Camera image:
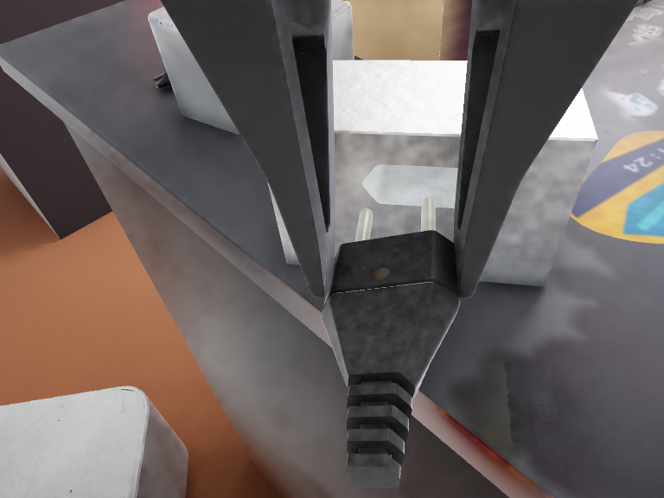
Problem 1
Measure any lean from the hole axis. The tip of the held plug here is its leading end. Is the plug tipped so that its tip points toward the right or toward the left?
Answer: Its tip points toward the left.
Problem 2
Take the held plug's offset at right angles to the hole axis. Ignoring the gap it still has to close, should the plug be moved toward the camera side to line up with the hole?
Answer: Yes
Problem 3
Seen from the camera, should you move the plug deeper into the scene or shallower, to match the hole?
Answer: Shallower
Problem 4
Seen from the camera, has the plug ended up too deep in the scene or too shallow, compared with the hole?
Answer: Too deep
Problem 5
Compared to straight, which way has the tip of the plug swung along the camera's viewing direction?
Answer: Away from the camera
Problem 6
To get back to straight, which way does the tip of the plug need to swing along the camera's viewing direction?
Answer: Toward the camera
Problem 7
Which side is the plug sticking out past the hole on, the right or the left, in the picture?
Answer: left
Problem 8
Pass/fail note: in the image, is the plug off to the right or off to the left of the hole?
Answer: Off to the left
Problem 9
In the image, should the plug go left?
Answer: No
